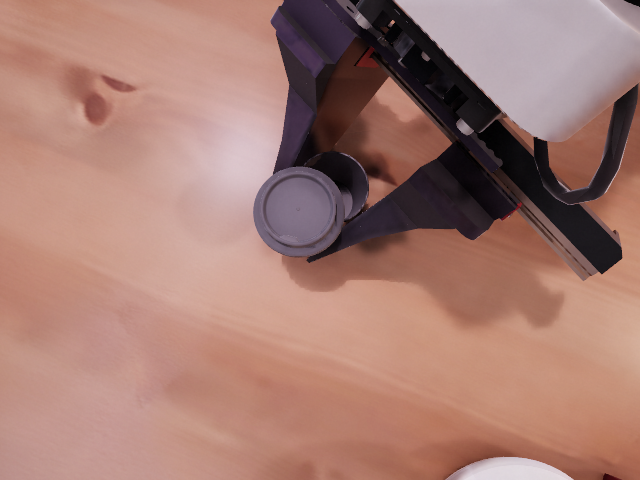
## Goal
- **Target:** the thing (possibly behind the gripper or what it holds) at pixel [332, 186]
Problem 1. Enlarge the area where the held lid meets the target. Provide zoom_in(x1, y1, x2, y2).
zoom_in(180, 130, 410, 360)
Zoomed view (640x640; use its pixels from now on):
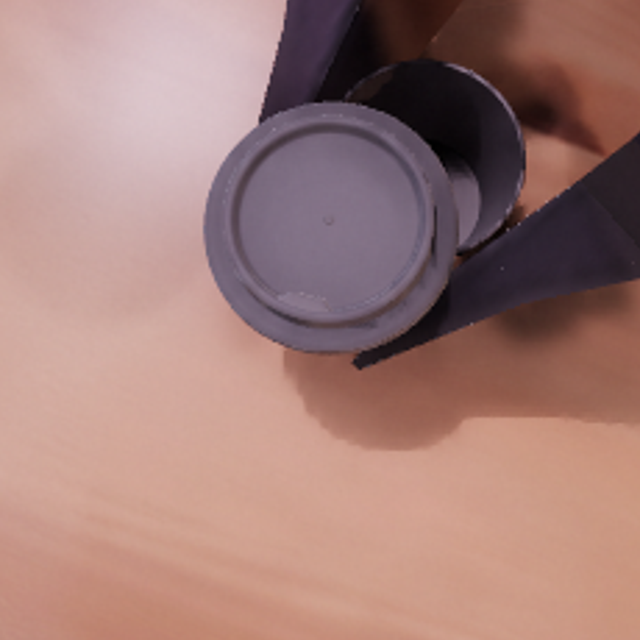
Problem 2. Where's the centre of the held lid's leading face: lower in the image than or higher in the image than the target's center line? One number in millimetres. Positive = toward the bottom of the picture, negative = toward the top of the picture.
12
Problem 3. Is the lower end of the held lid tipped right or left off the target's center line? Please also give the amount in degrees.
right, 1 deg
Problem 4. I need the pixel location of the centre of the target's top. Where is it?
(424, 158)
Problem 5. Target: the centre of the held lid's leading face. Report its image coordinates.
(331, 229)
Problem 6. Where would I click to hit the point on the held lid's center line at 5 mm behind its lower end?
(329, 221)
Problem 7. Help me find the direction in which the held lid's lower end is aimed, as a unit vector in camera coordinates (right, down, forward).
[0.02, 0.16, 0.99]
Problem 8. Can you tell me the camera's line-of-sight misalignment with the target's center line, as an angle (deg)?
12 deg
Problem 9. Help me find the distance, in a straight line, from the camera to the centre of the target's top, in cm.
19.4 cm
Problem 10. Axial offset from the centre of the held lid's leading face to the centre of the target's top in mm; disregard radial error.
Can't tell exactly from nearly end-on: about 0 to 17 mm. A look from the side would help.
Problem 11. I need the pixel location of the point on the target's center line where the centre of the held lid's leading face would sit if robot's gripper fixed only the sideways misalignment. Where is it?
(425, 148)
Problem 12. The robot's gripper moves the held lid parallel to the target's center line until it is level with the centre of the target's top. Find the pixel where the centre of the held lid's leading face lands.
(333, 236)
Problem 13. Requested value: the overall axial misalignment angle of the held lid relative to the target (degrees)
4 deg
